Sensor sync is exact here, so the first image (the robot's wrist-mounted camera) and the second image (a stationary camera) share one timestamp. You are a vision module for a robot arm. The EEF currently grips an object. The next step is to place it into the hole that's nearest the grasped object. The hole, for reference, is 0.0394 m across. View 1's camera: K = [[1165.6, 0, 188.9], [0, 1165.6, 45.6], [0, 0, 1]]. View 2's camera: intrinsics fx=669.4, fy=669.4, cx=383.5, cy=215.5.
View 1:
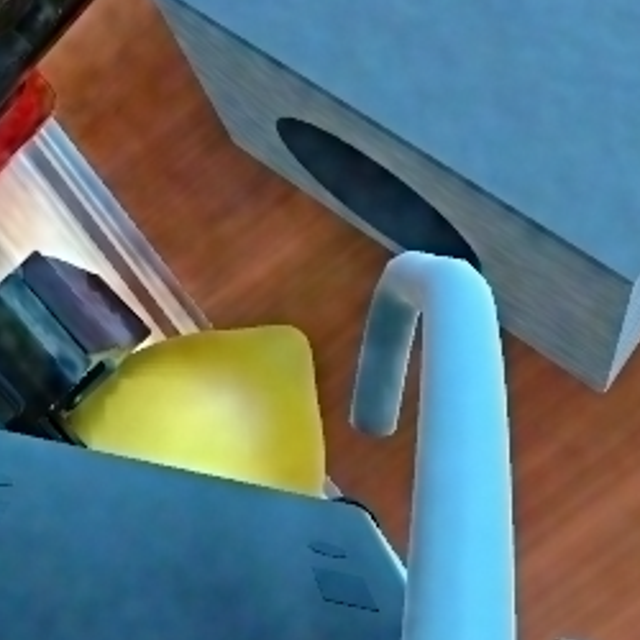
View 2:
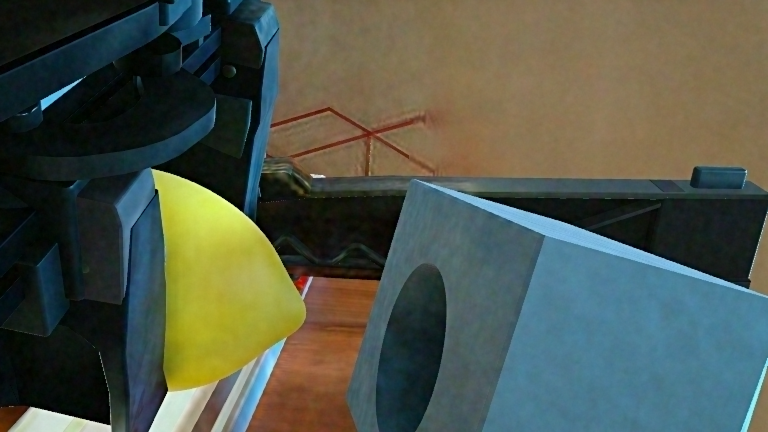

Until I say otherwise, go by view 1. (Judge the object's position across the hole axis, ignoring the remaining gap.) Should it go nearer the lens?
No
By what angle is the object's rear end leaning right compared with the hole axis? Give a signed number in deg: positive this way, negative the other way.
-1
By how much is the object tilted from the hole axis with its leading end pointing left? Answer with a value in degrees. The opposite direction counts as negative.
-1
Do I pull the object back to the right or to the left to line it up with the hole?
left
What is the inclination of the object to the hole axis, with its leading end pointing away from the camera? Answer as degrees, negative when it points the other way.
0
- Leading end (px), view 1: [300, 331]
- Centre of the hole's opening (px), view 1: [375, 198]
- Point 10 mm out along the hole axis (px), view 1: [337, 248]
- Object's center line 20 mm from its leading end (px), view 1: [215, 441]
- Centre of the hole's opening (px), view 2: [407, 352]
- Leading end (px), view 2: [305, 317]
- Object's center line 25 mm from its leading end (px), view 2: [177, 287]
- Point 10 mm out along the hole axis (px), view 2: [363, 342]
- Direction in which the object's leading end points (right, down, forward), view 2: [0.94, 0.26, 0.24]
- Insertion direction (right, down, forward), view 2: [0.94, 0.25, 0.25]
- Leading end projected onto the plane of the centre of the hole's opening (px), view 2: [418, 342]
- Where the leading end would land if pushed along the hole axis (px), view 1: [395, 205]
